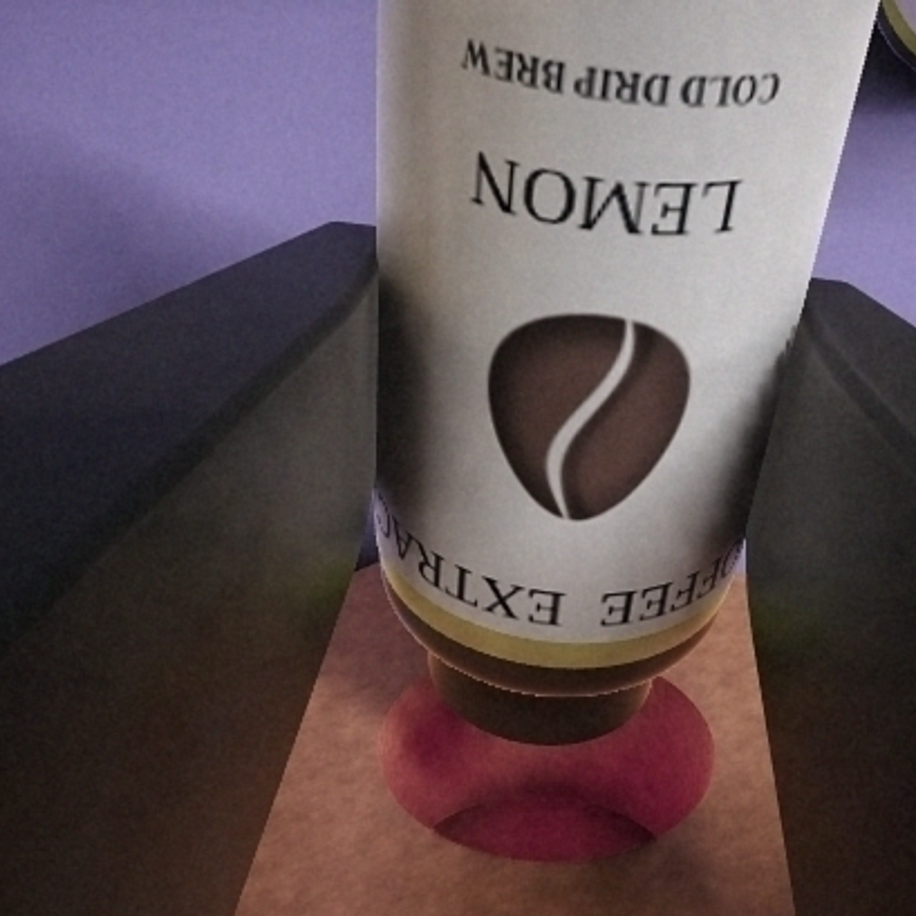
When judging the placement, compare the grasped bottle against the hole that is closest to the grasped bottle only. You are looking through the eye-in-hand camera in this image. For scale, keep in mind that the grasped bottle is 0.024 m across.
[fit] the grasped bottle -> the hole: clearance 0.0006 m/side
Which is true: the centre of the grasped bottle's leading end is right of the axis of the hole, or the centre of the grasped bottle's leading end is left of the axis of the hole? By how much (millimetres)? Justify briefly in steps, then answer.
Leading end at (540,661), hole at (546,741)
Gap along the axis ≈ 7.2 mm
Pushed straight in, it lands at (538,740)
Its miss has a component of 8.0 px left
Scale that way ≈ 13.41 px/mm
Offset = 8.0 / 13.41 = 0.6 mm
Answer: 0.6 mm left
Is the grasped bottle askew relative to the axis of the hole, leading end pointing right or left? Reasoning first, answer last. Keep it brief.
Leading end at (540,661)
30 mm back along its center line: (588,281)
If it were straight, that would be at (553,248)
The difference has a component of 35.1 px right
At about 17.31 px/mm, that's 35.1 / 17.31 = 2.0 mm
Its rear end leans asin(2.0 / 30) = 4° that way, so its leading end points left
Answer: left
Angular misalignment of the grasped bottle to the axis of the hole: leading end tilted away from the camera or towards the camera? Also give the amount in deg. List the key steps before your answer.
If it were straight, the grasped bottle would be seen about 55° from end-on
It's seen about 46° from end-on
Its rear end leans 55 - 46 = 9° towards the camera, so its leading end points away from the camera
Answer: 9° away
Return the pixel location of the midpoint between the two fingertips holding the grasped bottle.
(598,303)
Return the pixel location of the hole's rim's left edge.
(377,735)
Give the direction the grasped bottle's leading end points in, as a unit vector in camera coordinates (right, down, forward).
[-0.08, 0.76, 0.64]
